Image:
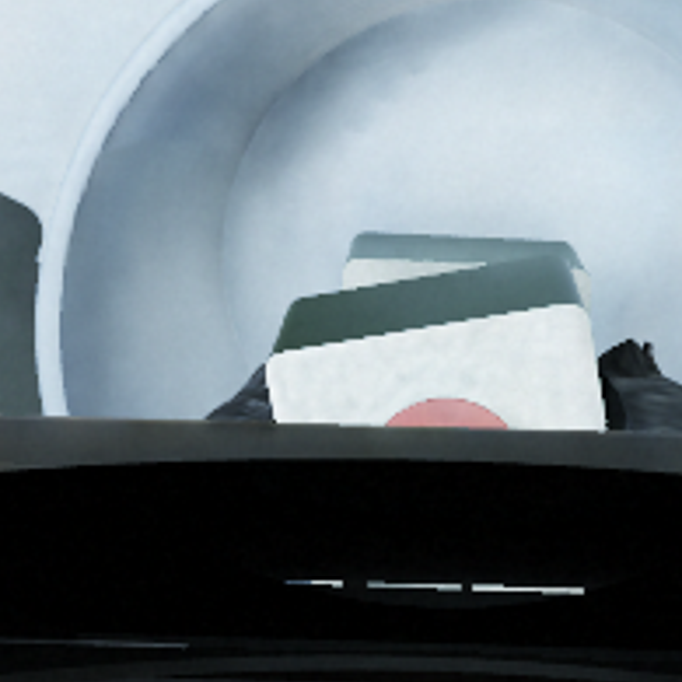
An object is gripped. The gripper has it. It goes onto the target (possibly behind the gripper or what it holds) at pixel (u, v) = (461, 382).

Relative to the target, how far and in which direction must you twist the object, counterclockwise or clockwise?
Twist it 13° clockwise.
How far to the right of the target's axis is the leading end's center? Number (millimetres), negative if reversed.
-2
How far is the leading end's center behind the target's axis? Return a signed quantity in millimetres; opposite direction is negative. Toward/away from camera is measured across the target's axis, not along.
-4
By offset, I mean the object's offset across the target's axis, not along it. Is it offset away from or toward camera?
Toward
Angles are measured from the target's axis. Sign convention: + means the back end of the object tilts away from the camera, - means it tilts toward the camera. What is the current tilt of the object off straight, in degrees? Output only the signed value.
+4
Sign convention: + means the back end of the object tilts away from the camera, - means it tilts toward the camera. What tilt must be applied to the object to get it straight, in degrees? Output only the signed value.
-4
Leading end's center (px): (449,401)
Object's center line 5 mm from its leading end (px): (449,416)
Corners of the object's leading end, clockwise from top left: (283,298), (567,249), (609,501), (337,546)
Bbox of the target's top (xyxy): [333, 257, 593, 503]
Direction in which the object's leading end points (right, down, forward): [0.01, -0.21, 0.98]
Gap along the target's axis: 20 mm
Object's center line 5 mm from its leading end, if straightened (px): (450,413)
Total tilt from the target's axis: 4 degrees
